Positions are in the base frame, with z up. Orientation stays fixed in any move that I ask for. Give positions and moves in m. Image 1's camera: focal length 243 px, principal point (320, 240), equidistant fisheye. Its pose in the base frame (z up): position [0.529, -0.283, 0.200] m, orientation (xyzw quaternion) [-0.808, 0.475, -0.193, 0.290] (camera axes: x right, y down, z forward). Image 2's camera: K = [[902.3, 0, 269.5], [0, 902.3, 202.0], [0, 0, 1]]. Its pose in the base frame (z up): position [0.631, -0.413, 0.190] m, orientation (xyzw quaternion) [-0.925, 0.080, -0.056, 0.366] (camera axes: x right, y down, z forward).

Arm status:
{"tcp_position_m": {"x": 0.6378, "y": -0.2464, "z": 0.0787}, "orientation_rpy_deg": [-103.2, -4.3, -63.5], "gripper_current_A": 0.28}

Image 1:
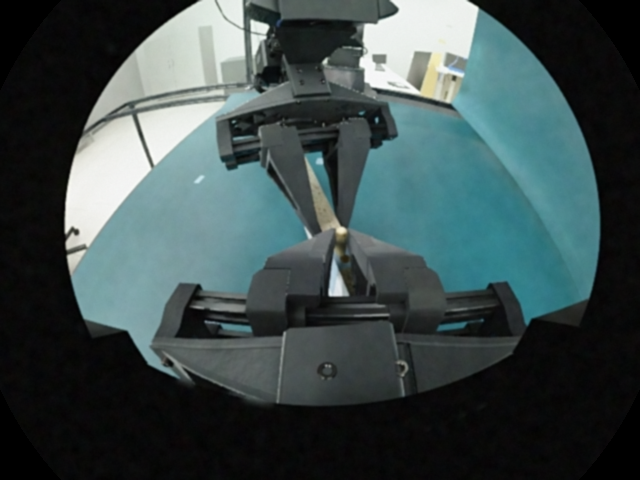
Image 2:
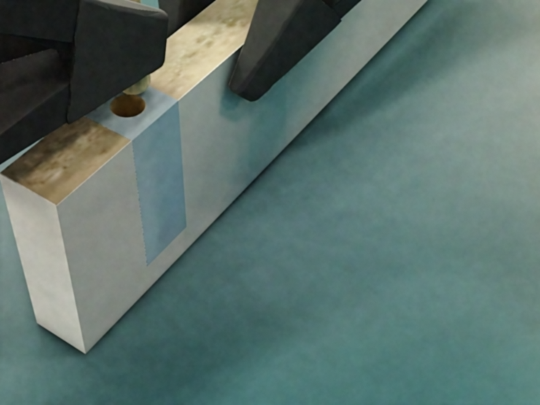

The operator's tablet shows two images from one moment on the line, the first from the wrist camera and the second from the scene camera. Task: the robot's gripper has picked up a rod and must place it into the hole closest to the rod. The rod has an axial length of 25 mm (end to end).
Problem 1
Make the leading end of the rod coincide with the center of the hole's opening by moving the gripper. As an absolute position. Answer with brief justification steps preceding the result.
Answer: Now at {"x": 0.6378, "y": -0.2464, "z": 0.0787}
Move by {"x": -0.0020, "y": -0.0049, "z": -0.0016}
x: 0.6378 - 0.0020 = 0.6358
y: -0.2464 - 0.0049 = -0.2513
z: 0.0787 - 0.0016 = 0.0771
Final answer: {"x": 0.6358, "y": -0.2513, "z": 0.0771}
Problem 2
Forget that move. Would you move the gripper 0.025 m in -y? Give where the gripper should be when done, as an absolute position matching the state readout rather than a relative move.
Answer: {"x": 0.6378, "y": -0.2714, "z": 0.0787}
